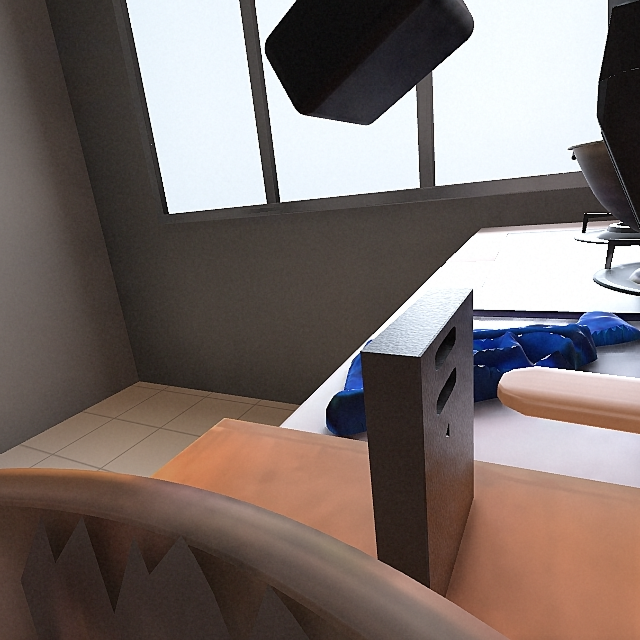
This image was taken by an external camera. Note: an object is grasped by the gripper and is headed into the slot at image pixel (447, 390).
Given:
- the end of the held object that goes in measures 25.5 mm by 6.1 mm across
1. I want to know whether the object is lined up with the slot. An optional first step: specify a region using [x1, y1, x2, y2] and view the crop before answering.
[340, 230, 640, 530]
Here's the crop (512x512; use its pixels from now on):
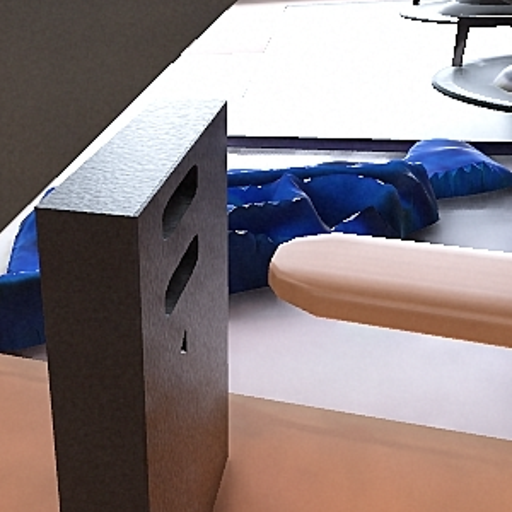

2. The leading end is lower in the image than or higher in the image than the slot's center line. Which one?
Higher

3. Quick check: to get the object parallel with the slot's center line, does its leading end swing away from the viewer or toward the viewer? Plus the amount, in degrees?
Toward, 4 deg

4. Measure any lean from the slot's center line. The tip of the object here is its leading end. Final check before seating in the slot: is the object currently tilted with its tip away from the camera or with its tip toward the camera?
It is tilted with its tip 4° away from the camera.

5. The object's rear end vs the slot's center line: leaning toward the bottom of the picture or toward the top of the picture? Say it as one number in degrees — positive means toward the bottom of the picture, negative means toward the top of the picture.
0

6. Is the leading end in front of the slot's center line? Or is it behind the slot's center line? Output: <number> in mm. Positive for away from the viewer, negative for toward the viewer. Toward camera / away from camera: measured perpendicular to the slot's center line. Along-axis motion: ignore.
-4.2

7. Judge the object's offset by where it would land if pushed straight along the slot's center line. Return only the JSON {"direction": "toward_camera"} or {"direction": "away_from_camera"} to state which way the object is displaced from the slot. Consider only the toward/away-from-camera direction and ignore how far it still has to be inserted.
{"direction": "toward_camera"}
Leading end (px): (274,264)
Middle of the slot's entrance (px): (183,273)
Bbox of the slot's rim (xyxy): [164, 234, 198, 318]
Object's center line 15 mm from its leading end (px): (376,275)
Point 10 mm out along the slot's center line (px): (240,280)
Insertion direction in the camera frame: [-0.87, -0.05, 0.49]
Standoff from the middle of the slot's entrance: 15.7 mm
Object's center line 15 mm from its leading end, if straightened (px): (376,276)
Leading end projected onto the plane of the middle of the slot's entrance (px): (179,253)
